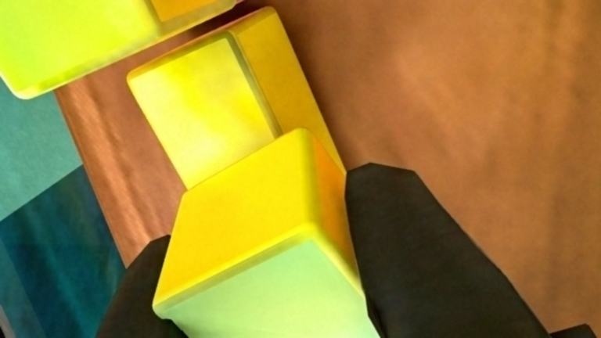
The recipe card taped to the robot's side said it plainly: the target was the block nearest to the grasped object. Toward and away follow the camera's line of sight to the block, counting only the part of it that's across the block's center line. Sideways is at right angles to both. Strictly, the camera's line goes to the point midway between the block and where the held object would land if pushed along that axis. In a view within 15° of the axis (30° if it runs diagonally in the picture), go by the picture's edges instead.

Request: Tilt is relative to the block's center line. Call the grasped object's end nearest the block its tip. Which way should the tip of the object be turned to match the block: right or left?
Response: Right
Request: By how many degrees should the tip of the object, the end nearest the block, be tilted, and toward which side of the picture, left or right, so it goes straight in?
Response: 17° to the right
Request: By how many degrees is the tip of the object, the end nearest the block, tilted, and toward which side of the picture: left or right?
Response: 17° to the left
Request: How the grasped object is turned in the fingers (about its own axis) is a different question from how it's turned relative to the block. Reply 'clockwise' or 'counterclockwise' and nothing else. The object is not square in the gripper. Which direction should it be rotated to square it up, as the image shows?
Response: clockwise
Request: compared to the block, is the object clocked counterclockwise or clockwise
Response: counterclockwise
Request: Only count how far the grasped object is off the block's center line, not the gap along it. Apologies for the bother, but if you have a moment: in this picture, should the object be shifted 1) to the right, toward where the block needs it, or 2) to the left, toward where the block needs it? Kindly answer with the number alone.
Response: 2
